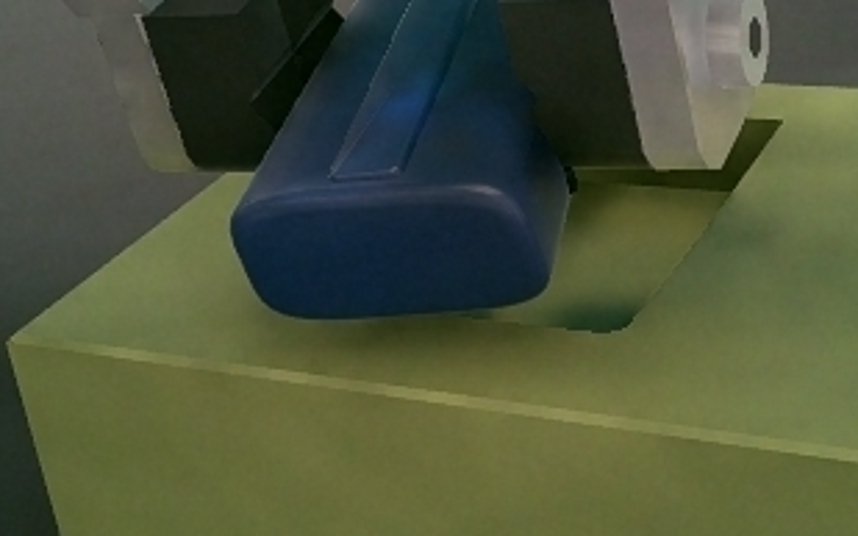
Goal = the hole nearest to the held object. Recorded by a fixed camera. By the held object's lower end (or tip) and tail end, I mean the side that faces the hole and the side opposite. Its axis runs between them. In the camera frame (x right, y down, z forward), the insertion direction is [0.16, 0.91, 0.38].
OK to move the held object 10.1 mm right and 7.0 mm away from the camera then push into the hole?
Not yet. Tilt the held object's tail end 5° right and 8° away from the camera, pivoting on its lower end. Turn it 15° clockwise, as seen from its tail end. Then make that move, and push it straight in.

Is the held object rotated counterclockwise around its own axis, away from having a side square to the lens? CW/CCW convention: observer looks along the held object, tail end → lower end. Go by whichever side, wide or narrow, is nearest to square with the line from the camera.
no
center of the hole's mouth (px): x=572, y=206
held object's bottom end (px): x=455, y=189
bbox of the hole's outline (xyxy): [321, 106, 800, 335]
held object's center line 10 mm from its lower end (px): x=427, y=94
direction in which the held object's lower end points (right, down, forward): [0.23, 0.83, 0.50]
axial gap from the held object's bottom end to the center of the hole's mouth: 6.7 mm
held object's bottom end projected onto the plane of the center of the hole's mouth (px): x=467, y=257
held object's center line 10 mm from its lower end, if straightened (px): x=436, y=85
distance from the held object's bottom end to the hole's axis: 12.3 mm
